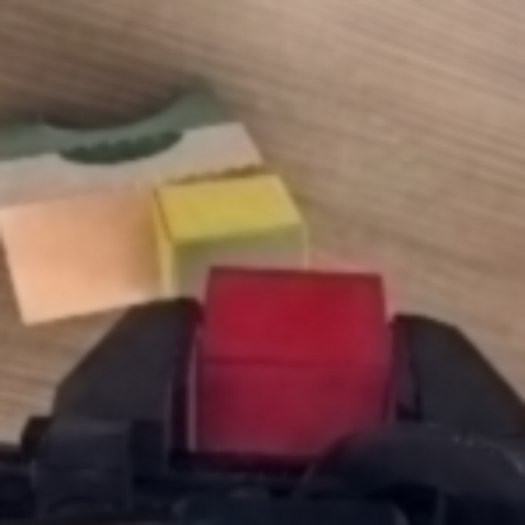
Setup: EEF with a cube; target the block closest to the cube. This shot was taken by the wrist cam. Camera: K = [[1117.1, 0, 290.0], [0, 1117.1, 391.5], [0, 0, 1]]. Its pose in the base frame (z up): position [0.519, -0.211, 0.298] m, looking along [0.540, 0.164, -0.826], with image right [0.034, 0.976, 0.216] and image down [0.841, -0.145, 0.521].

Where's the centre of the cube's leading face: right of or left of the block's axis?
Right
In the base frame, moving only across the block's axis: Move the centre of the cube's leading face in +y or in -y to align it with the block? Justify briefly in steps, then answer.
Move right ≈ -5.7 mm, along [-0.30, 0.95, 0.00]
Move away from the camera ≈ 8.0 mm, along [0.95, 0.30, 0.00]
y: -5.7 × 0.95 + 8.0 × 0.3 = -3.0 mm
Answer: -y
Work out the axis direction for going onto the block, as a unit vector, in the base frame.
[0.00, 0.00, -1.00]
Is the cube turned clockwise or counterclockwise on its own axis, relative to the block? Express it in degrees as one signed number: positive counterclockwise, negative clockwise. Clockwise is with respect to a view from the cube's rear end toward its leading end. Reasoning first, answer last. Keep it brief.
Across its leading end, its midline runs from (207, 332) to (375, 340)
Matched to the block, that would run from (207, 338) to (376, 335)
So it's rolled about 5° clockwise
Answer: -5
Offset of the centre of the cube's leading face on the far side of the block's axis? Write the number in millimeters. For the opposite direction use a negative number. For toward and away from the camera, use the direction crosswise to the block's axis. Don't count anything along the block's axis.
-8.0
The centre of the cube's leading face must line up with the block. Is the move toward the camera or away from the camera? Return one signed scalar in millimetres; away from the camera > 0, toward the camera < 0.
8.0
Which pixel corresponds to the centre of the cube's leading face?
(291, 336)
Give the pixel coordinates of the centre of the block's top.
(243, 297)
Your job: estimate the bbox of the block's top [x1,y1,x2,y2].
[167, 223, 312, 367]
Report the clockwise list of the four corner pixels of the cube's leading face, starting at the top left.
(208, 263), (383, 271), (368, 404), (207, 396)
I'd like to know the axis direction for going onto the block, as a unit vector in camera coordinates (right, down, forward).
[-0.22, -0.52, 0.83]
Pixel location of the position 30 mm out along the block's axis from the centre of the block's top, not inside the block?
(272, 368)
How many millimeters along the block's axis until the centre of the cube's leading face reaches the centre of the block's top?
35.1 mm
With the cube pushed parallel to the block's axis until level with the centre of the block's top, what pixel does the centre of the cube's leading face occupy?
(255, 255)
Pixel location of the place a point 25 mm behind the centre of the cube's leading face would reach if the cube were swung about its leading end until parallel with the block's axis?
(325, 410)
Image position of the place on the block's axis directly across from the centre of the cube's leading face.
(277, 382)
